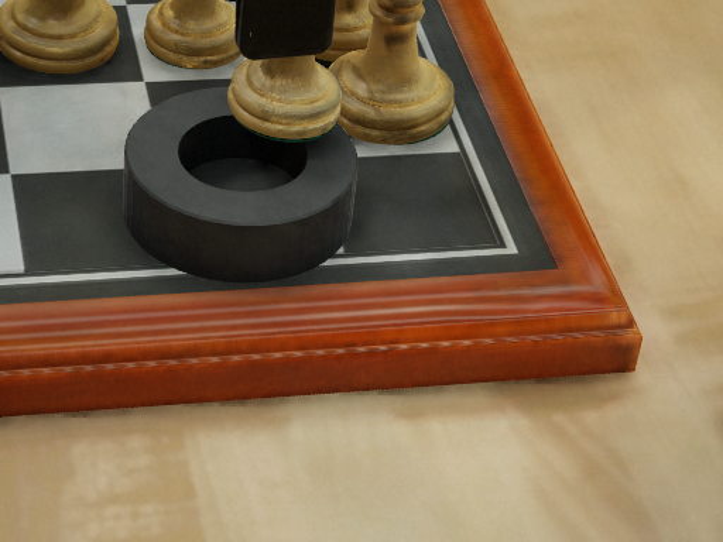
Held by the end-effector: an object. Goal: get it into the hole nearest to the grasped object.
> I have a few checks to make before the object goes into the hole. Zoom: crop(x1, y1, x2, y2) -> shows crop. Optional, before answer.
crop(50, 0, 380, 330)
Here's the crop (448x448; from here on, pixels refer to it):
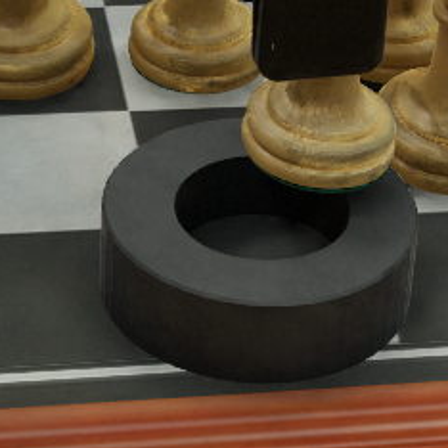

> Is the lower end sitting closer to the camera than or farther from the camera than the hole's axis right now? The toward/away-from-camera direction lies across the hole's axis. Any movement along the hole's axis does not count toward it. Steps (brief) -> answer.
Lower end at (317,147), hole at (261,206)
Gap along the axis ≈ 8.0 mm
Pushed straight in, it lands at (314,182)
Its miss has a component of 28.2 px farther from the camera
Scale that way ≈ 3.15 px/mm
Offset = 28.2 / 3.15 = 9.0 mm
Final answer: Farther

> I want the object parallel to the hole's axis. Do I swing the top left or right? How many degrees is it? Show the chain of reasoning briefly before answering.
Lower end at (317,147)
10 mm back along its center line: (323,102)
If it were straight, that would be at (321,102)
The difference has a component of 2.8 px right
At about 5.48 px/mm, that's 2.8 / 5.48 = 0.5 mm
Its top leans asin(0.5 / 10) = 3° that way, so its lower end points left
Final answer: 3° left

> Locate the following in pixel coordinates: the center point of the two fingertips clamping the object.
(303,24)

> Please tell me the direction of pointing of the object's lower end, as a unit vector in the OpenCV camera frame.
[-0.15, 0.77, 0.62]
